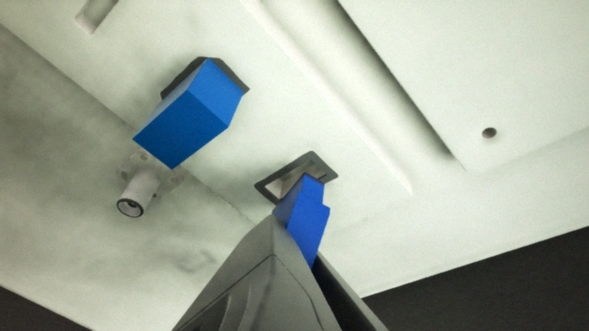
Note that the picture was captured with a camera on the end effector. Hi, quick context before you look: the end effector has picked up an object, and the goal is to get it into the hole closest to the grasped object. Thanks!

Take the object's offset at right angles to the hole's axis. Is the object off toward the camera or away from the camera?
toward the camera
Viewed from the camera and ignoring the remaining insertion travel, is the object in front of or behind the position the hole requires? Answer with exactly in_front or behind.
in_front
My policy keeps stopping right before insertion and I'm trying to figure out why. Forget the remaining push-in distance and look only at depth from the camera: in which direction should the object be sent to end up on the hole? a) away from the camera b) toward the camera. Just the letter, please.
a
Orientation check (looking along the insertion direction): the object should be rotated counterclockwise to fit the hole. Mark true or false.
False
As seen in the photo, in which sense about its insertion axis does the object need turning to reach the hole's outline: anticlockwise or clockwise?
clockwise
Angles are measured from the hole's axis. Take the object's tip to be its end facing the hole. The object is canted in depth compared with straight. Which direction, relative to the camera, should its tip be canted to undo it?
Toward the camera
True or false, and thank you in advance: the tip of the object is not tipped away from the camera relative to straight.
False
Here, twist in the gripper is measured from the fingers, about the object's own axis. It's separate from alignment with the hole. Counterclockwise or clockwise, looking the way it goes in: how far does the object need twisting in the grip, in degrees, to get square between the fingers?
clockwise, 13 degrees
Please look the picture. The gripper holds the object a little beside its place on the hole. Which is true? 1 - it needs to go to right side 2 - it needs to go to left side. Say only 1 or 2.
2
